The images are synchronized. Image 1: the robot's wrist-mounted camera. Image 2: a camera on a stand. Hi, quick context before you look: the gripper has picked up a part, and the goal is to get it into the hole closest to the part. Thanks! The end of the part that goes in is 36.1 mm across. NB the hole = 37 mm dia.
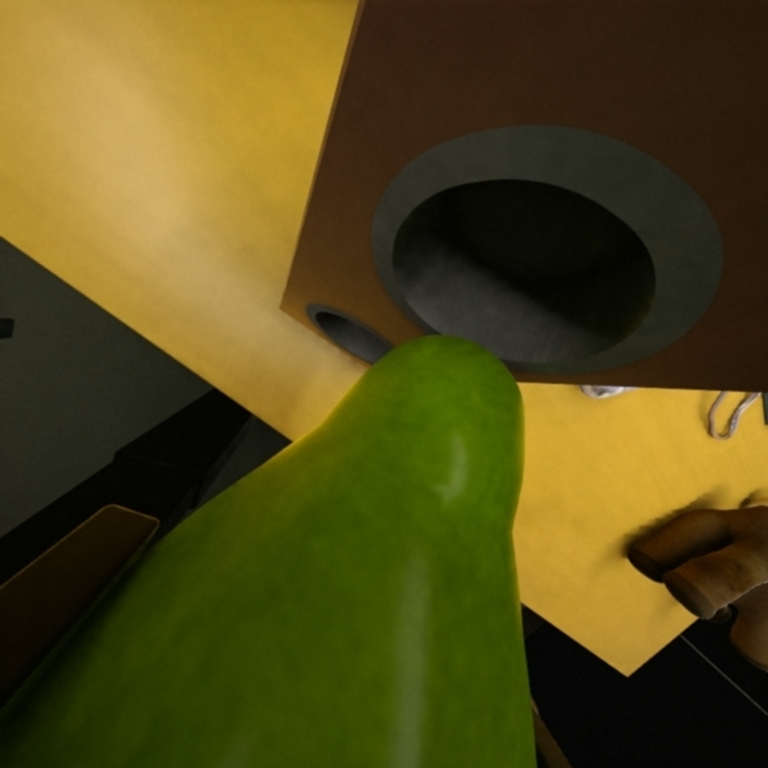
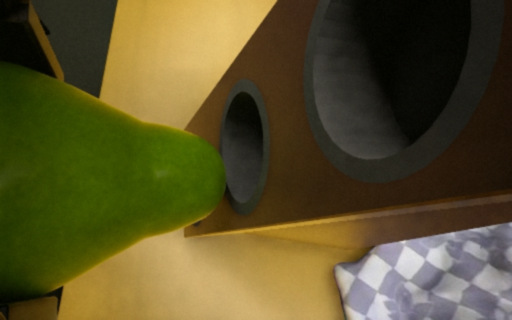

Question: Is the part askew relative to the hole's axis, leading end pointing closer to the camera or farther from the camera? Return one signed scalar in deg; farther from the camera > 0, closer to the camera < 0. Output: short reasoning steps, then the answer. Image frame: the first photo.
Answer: Leading end at (466, 351)
50 mm back along its center line: (349, 591)
If it were straight, that would be at (347, 590)
The difference has a component of 0.5 px farther from the camera
At about 3.28 px/mm, that's 0.5 / 3.28 = 0.2 mm
Its back end leans asin(0.2 / 50) = 0° that way
So: 0
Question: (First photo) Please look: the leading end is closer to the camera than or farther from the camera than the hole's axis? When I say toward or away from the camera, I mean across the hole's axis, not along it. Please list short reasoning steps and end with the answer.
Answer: The first photo: leading end at (466, 351), hole at (491, 301)
The second photo: leading end at (222, 177), hole at (240, 147)
Let g be the gap along the axis, d the offset away from the first photo's camera, and s the offset to the right in the first photo
s ≈ 0.0 mm
In the first photo it looks 10.7 mm out along the axis: 0.8 g + 0.6 d = 10.7
In the second photo it looks 10.6 mm across the axis (down is positive): 0.79 d + 0.61 s = 10.6
Solving: g = 3.3 mm, d = 13.4 mm
So: Farther
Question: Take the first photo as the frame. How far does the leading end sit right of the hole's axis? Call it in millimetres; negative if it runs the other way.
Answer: 0.0
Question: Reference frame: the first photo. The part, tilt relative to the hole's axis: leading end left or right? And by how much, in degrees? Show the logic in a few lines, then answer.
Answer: Leading end at (466, 351)
50 mm back along its center line: (349, 591)
If it were straight, that would be at (347, 590)
The difference has a component of 1.9 px right
At about 6.0 px/mm, that's 1.9 / 6.0 = 0.3 mm
Its back end leans asin(0.3 / 50) = 0° that way
So: 0°
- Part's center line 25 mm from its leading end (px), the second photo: (149, 179)
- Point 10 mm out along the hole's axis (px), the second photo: (211, 147)
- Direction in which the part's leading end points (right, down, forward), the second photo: [0.91, -0.01, 0.41]
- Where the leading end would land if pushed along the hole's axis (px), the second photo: (231, 177)
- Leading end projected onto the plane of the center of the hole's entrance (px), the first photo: (473, 338)
